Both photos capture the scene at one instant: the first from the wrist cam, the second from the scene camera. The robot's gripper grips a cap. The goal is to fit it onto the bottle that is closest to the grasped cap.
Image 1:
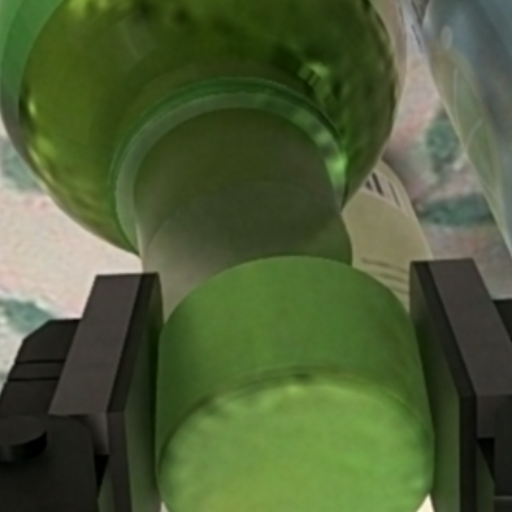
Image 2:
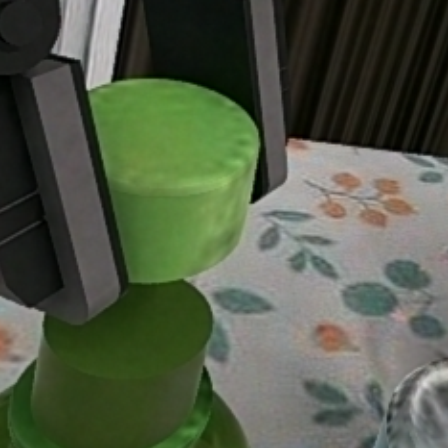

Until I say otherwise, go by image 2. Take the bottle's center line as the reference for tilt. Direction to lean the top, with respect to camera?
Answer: Away from the camera.
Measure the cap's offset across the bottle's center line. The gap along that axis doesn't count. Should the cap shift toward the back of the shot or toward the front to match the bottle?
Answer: Toward the front
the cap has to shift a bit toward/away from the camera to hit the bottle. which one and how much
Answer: toward, 2.6 mm
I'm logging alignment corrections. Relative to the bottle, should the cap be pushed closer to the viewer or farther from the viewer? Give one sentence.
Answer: It should be pushed closer to the viewer.
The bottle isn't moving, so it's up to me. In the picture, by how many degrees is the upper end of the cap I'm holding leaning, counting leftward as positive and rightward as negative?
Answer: 3°
